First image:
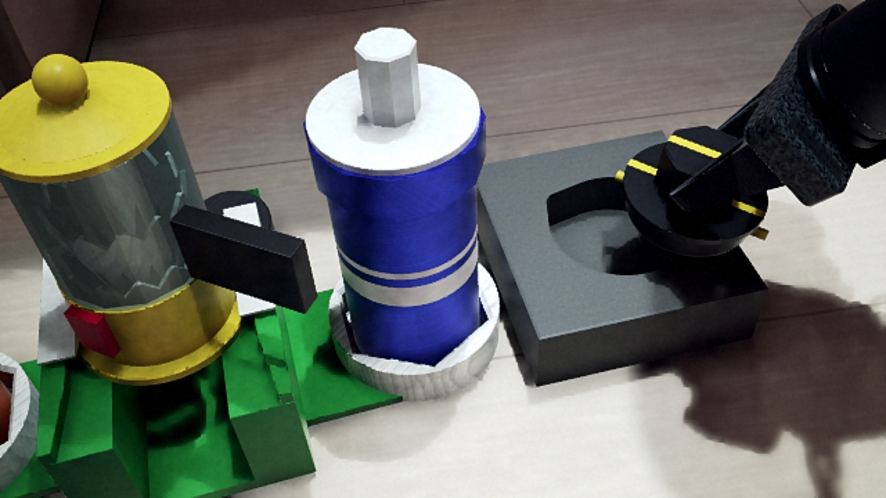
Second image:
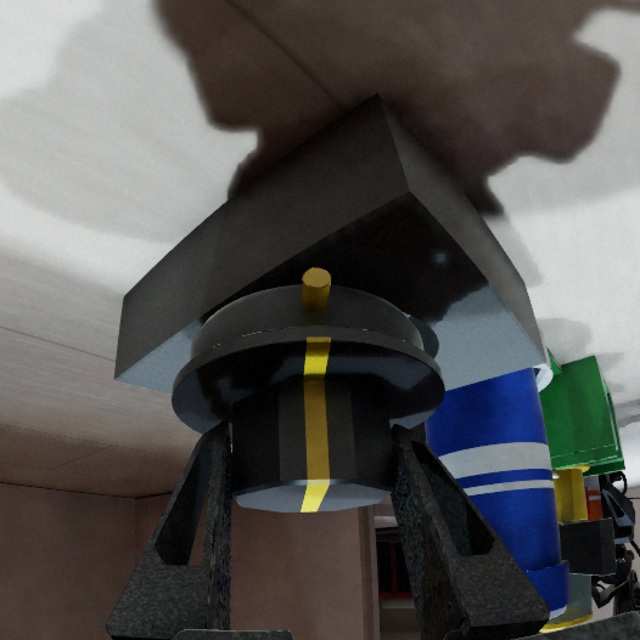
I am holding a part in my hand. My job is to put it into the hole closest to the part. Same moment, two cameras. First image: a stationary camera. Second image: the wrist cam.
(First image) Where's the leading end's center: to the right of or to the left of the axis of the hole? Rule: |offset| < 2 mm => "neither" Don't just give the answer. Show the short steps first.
Leading end at (686, 213), hole at (618, 223)
Gap along the axis ≈ 12.0 mm
Pushed straight in, it lands at (683, 228)
Its miss has a component of 64.4 px to the right
Scale that way ≈ 1.78 px/mm
Offset = 64.4 / 1.78 = 36.2 mm
So: right
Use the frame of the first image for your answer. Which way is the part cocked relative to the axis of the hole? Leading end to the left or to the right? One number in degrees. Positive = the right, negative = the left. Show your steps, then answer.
Leading end at (686, 213)
30 mm back along its center line: (699, 174)
If it were straight, that would be at (695, 173)
The difference has a component of 4.1 px to the right
At about 1.93 px/mm, that's 4.1 / 1.93 = 2.1 mm
Its tail end leans asin(2.1 / 30) = 4° that way, so its leading end points to the left
So: -4
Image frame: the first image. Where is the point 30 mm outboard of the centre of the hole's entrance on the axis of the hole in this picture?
(624, 184)
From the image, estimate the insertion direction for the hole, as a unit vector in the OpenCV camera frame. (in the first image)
[0.05, 0.69, 0.72]
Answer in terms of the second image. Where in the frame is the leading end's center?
(306, 350)
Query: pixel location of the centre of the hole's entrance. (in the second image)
(335, 359)
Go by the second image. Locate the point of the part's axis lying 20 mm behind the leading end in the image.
(309, 411)
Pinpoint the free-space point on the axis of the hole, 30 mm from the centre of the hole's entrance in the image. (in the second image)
(341, 434)
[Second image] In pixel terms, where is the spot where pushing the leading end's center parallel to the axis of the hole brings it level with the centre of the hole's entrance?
(303, 316)
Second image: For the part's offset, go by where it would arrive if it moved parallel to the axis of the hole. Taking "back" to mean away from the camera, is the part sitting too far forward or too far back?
too far forward
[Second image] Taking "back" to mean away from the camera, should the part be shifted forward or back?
back
